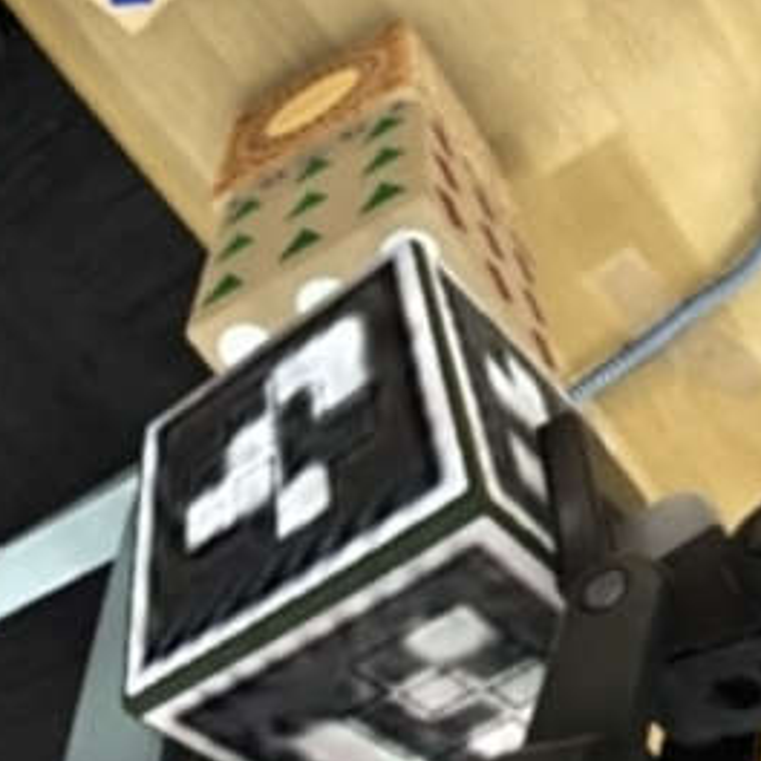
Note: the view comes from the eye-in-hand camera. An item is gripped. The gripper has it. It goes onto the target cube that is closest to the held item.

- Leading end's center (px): [378, 434]
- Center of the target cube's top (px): [380, 375]
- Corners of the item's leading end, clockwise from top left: [139, 426], [412, 226], [607, 435], [356, 591]
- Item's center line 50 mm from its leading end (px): [418, 684]
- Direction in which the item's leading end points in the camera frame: [-0.13, -0.54, 0.83]
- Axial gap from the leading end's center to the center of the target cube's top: 36.2 mm
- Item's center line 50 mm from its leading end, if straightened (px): [381, 665]
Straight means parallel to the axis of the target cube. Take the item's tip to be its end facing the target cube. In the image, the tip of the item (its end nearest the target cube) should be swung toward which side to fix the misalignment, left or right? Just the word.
right
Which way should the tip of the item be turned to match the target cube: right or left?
Right
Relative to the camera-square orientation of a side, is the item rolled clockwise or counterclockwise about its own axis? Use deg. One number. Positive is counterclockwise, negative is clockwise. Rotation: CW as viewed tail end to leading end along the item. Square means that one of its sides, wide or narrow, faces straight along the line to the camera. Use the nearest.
31.9
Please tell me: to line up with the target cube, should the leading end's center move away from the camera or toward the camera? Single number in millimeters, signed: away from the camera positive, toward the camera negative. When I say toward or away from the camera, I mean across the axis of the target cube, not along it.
12.3
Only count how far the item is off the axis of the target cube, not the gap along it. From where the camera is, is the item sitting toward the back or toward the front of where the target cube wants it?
front
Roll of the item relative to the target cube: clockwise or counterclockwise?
Counterclockwise
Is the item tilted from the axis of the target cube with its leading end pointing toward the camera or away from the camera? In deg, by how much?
Toward, 5.0°
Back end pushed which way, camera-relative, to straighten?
Toward the camera.
